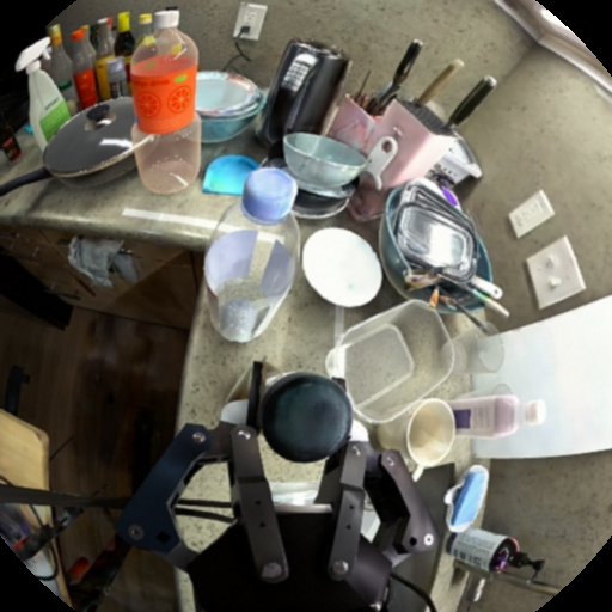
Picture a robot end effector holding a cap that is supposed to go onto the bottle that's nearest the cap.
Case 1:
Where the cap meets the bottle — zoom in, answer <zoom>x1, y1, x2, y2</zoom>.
<zoom>220, 320, 390, 490</zoom>
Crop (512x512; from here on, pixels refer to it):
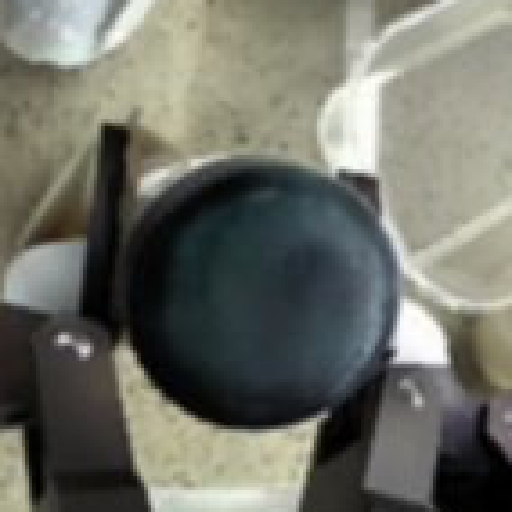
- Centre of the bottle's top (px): (227, 246)
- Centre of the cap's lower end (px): (248, 280)
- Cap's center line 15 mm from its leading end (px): (273, 308)
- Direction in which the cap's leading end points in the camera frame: [-0.24, 0.12, 0.96]

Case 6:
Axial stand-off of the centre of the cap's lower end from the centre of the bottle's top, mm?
Hard to tell when looking along the axis: about 18 to 34 mm. A look from the side would help.
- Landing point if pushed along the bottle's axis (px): (213, 273)

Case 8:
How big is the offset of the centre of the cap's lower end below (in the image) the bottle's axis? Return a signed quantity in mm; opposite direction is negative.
5.1

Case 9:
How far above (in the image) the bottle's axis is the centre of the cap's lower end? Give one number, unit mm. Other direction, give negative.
-5.1

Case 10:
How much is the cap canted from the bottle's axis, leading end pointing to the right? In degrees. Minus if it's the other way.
3

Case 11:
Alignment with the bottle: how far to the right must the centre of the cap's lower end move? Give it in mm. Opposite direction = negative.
2.8

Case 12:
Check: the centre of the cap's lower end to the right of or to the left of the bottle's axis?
Left

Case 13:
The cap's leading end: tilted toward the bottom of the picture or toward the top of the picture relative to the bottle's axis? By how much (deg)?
Up, 13°

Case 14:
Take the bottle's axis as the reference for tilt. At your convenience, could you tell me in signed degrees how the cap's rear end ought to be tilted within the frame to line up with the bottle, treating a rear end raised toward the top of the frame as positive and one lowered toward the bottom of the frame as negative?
+13°
